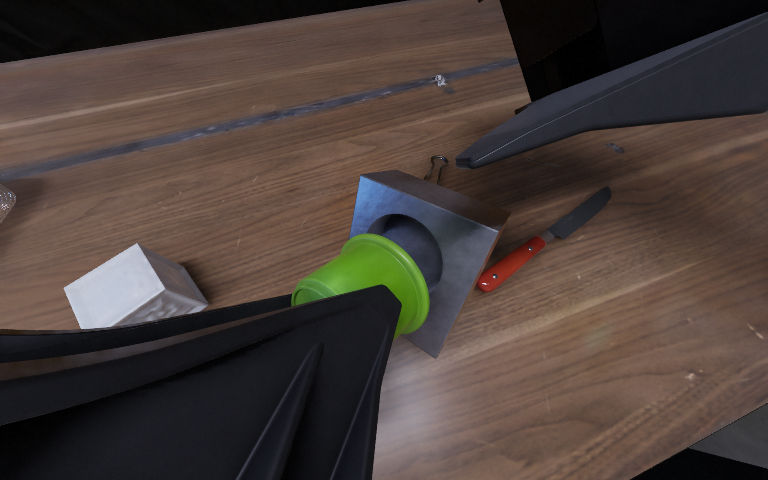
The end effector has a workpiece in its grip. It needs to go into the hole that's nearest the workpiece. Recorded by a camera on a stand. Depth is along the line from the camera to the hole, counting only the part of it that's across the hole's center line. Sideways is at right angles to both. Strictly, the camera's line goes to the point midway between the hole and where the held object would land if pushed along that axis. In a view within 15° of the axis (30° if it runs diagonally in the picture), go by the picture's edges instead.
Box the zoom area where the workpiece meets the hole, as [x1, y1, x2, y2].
[300, 120, 550, 370]
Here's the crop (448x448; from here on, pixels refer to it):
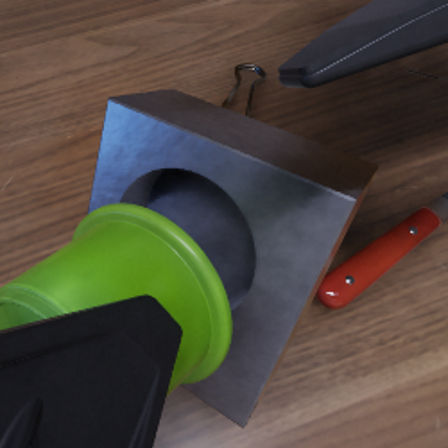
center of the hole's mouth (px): (178, 246)
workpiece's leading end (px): (145, 294)
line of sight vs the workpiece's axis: 50°
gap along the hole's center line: 33 mm
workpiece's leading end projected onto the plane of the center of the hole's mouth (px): (202, 249)
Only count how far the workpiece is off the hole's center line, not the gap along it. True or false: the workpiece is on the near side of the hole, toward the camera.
True
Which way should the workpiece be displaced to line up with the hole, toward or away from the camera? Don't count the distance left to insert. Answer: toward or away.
away
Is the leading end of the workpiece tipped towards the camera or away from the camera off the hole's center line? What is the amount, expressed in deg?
towards, 7°
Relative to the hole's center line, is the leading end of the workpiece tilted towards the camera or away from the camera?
towards
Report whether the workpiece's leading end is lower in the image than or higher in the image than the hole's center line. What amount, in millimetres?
lower, 5 mm
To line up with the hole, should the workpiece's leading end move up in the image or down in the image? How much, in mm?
up, 5 mm
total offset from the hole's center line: 9 mm
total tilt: 7°
